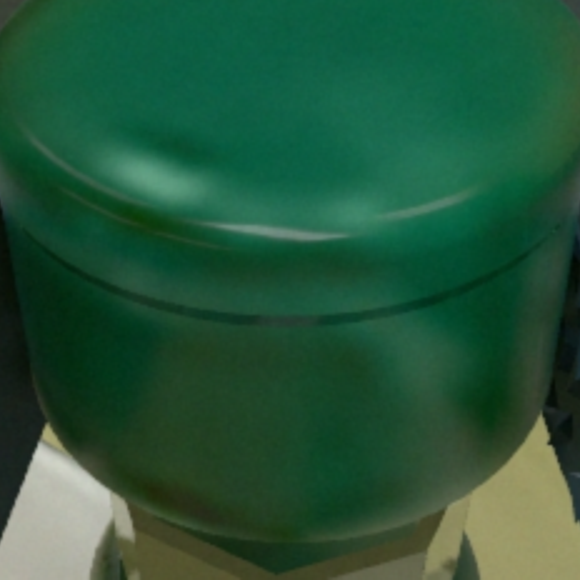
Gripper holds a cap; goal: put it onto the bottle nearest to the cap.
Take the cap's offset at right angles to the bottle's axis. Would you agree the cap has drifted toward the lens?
Yes

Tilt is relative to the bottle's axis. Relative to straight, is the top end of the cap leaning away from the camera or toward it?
It leans 6 degrees away from the camera.

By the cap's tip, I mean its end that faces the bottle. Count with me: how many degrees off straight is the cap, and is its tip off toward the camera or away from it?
6 degrees, toward the camera.
